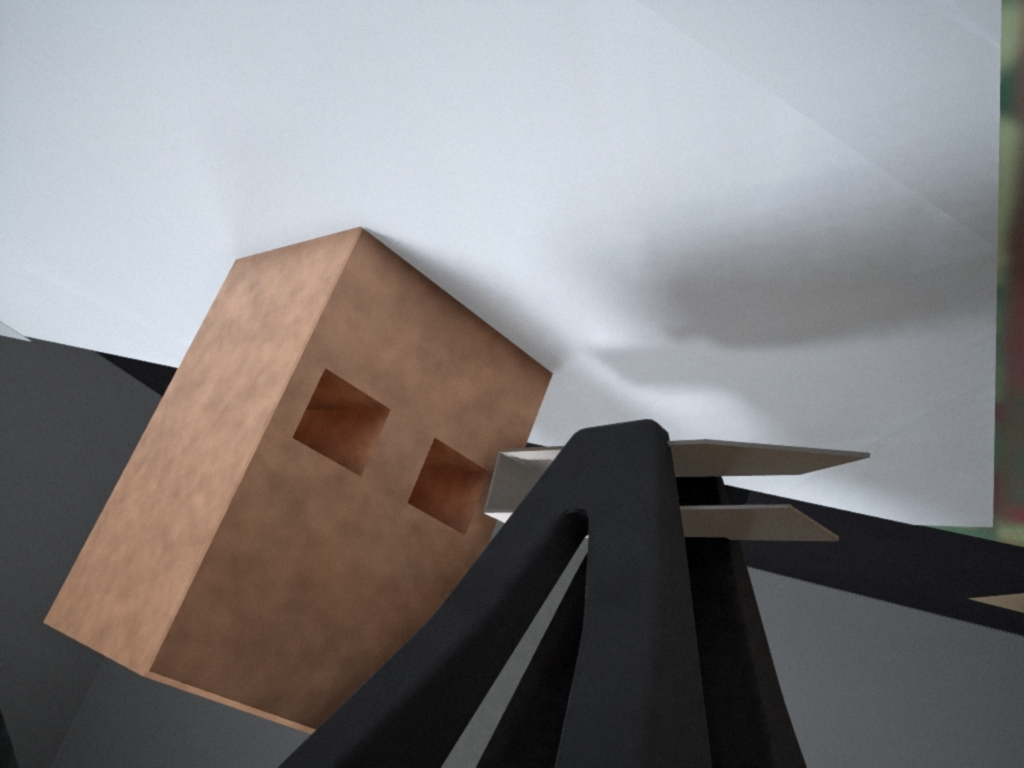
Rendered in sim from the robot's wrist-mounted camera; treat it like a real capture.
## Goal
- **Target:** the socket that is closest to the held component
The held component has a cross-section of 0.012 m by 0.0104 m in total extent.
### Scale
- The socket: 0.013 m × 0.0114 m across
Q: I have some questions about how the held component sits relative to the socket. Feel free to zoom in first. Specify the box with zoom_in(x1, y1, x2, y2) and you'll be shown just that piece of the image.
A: zoom_in(270, 248, 790, 768)
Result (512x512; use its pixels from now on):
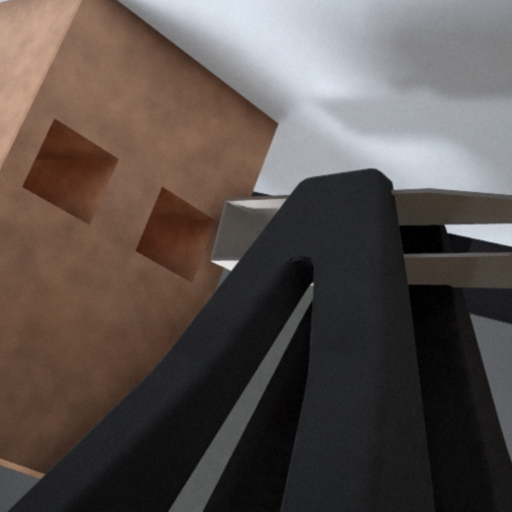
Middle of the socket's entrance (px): [177, 235]
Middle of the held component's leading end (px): [243, 241]
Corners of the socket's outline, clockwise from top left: [162, 186], [216, 220], [192, 283], [135, 251]
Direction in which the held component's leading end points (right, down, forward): [-0.69, 0.09, 0.72]
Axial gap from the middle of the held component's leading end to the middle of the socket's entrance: 10.4 mm
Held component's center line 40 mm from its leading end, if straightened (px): [453, 261]
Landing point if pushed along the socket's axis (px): [201, 238]

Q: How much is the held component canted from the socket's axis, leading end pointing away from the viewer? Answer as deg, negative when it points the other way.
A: -1

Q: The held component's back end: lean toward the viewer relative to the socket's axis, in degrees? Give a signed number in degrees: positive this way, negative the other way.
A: -1

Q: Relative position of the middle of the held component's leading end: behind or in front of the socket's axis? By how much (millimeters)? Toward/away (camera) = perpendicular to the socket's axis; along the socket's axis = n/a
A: Behind, 5.3 mm

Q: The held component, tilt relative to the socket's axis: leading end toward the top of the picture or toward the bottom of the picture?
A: Down

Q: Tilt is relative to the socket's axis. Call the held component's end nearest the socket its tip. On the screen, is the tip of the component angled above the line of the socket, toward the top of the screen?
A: No

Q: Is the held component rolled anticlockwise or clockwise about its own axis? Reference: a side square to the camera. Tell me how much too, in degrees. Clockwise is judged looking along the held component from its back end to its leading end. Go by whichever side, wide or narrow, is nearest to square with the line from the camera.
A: Clockwise, 20°

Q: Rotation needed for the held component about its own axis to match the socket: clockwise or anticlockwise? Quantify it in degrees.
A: Clockwise, 5°

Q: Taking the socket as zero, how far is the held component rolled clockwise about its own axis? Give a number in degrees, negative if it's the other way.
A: -5

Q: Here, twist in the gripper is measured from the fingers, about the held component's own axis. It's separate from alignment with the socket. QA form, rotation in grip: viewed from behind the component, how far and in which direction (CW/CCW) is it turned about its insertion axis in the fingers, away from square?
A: 7° CCW
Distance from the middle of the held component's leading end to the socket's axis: 5.3 mm
